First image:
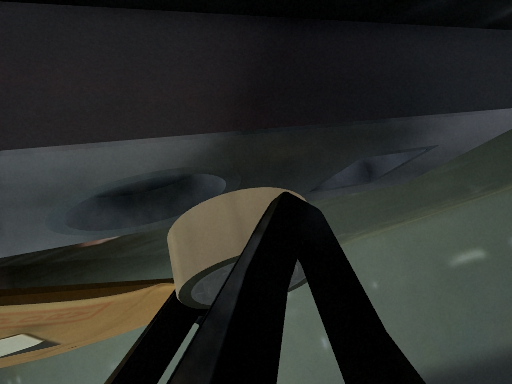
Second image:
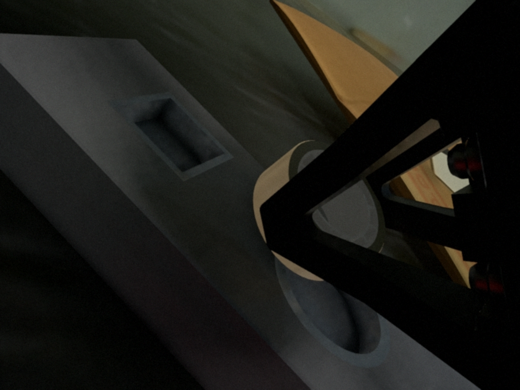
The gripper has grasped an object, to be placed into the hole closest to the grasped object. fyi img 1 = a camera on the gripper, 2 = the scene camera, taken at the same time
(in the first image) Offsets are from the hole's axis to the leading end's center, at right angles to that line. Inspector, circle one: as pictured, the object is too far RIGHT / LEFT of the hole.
Right
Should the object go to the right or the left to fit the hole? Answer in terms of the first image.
It should go to the left.
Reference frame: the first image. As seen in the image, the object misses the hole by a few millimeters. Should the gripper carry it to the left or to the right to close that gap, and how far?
To the left, 22.6 mm
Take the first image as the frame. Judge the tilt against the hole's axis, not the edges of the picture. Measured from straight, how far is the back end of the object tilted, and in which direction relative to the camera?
16°, toward the camera
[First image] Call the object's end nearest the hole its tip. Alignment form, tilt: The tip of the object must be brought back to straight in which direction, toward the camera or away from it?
The tip must be brought back 16° toward the camera.
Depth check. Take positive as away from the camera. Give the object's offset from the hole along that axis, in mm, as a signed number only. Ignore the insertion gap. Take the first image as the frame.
+11.0
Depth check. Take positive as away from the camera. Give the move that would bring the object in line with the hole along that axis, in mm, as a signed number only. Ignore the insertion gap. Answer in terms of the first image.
-11.0
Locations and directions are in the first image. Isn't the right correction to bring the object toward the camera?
Yes
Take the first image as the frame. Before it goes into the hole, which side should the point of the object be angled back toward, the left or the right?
It should be angled back toward the left.
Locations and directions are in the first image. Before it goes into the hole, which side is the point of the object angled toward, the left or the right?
It's angled toward the right.
